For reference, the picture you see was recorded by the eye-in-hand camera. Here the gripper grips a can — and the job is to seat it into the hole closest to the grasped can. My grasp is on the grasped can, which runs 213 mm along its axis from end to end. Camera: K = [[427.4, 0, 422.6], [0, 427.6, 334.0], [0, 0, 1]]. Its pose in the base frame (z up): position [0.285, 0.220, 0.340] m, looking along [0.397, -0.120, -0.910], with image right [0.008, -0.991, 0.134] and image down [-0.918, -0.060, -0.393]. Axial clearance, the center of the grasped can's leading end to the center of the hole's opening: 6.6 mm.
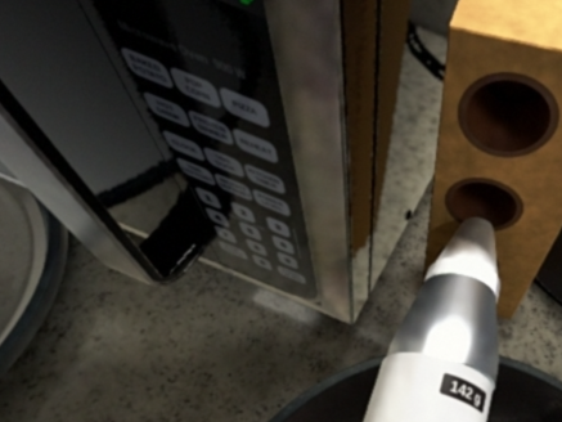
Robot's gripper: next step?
Move the can 9.0 mm toward the camera. Then push it straight in.

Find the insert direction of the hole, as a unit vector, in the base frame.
[0.97, -0.23, 0.00]

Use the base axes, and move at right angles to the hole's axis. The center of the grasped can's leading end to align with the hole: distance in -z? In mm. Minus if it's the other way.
-8.9

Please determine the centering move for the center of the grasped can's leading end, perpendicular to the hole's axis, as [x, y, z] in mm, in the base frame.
[0.2, 0.7, 8.9]

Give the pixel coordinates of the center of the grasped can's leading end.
[478, 225]

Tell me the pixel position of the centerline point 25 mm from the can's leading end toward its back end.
[469, 261]

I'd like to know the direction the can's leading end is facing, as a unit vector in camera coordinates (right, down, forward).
[0.25, -0.87, 0.42]

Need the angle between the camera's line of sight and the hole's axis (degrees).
48°

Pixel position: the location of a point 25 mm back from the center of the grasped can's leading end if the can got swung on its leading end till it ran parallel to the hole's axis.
[469, 261]

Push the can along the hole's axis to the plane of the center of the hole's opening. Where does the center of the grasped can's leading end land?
[480, 216]

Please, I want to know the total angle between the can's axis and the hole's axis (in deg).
1°

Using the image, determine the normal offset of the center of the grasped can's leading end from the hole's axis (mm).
9.0 mm
